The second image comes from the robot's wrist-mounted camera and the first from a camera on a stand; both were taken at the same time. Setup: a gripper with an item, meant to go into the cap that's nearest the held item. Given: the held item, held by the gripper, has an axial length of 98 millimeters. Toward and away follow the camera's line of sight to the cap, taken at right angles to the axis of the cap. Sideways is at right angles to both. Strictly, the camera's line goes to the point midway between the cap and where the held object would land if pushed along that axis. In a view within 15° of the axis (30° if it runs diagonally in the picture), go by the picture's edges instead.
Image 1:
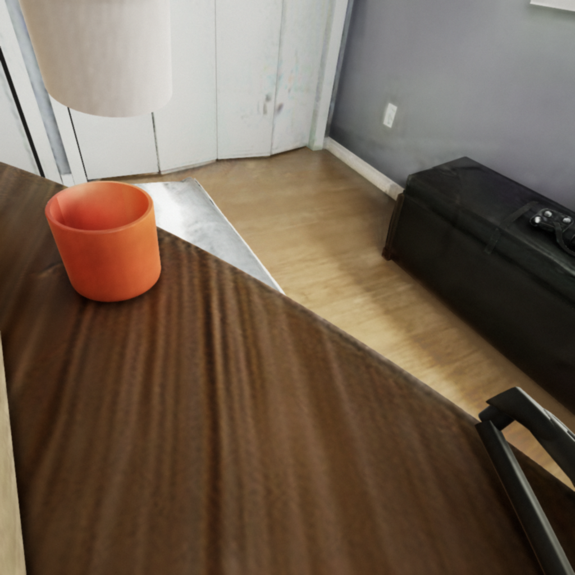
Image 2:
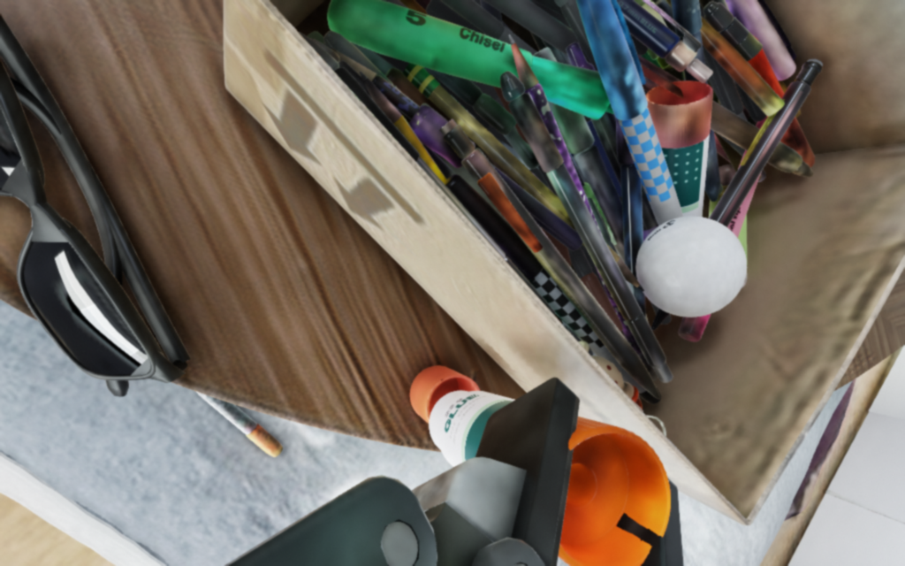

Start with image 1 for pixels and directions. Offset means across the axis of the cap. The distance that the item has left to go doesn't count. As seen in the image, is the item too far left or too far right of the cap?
Too far right
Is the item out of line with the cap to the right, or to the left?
right
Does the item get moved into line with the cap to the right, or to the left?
left
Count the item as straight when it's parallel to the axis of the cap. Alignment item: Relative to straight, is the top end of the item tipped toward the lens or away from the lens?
The top end is tipped 11.0° toward the lens.
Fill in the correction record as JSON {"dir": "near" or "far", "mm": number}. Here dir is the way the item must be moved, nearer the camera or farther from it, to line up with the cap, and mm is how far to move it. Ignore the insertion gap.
{"dir": "far", "mm": 9.1}
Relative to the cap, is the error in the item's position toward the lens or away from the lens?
Toward the lens
